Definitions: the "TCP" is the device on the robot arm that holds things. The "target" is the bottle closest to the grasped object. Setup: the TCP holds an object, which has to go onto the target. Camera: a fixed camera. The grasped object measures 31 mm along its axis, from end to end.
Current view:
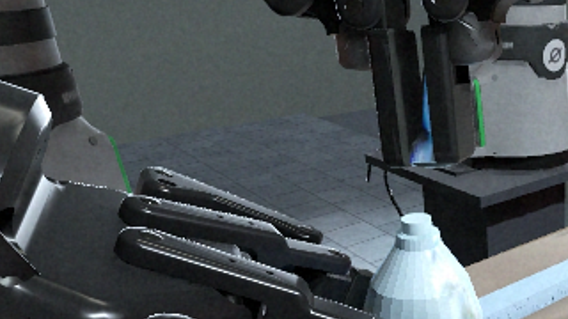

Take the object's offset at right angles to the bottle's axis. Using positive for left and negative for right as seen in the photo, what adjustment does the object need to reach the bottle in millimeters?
+5.3 mm
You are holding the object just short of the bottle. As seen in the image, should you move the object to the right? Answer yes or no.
No
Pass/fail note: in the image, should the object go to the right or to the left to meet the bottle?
To the left
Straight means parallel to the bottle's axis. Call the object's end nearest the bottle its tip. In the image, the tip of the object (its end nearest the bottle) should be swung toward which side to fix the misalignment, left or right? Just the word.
right
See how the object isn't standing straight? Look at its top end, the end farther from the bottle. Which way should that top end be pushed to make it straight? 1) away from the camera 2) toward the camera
2
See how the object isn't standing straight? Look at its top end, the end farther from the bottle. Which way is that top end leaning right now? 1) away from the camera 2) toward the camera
1
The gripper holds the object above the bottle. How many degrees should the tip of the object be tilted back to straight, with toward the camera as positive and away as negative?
-24°
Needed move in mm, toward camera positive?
4.2 mm
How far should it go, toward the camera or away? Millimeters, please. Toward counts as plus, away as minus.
+4.2 mm
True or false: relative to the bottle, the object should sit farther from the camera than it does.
False
